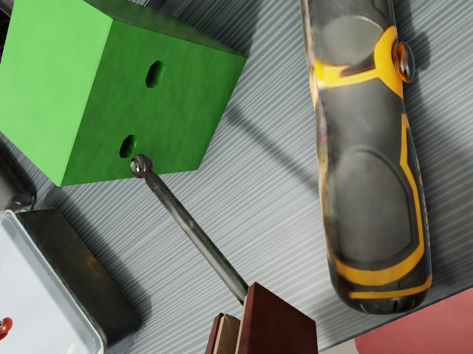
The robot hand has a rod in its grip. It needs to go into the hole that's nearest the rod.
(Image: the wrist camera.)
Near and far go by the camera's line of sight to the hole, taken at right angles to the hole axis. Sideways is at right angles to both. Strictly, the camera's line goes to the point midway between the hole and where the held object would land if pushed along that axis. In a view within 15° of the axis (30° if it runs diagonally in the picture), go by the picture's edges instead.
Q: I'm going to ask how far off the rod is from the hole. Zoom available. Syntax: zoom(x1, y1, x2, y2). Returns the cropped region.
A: zoom(80, 100, 220, 240)
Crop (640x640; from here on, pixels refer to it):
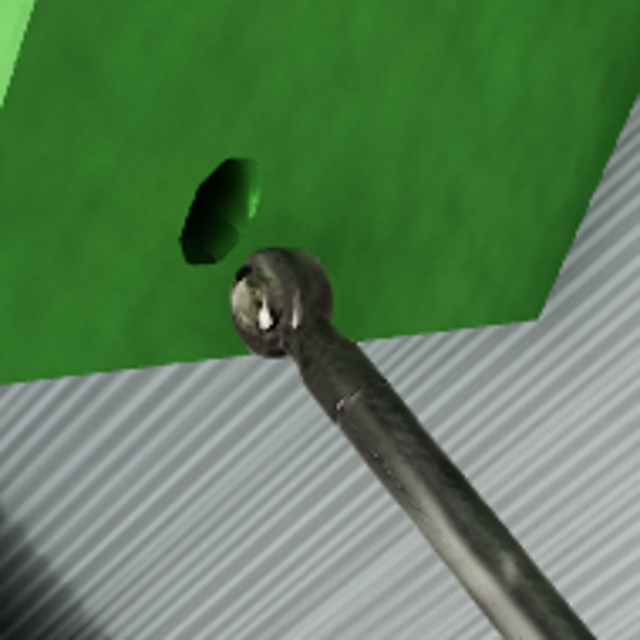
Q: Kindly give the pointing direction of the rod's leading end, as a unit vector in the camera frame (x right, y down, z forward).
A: [-0.62, -0.67, 0.41]
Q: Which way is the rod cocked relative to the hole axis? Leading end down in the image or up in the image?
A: up
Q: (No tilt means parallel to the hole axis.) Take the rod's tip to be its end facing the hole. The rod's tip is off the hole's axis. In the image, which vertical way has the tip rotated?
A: Up
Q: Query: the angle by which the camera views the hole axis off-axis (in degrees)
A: 51.5°
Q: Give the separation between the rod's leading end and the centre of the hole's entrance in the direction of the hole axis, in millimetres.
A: 6.2 mm
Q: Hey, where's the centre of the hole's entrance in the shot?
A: (222, 212)
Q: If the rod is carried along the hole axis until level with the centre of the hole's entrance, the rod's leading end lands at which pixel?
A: (207, 229)
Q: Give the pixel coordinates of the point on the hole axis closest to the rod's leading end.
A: (267, 248)
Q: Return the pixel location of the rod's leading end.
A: (252, 266)
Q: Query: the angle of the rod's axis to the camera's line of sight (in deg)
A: 55.4°
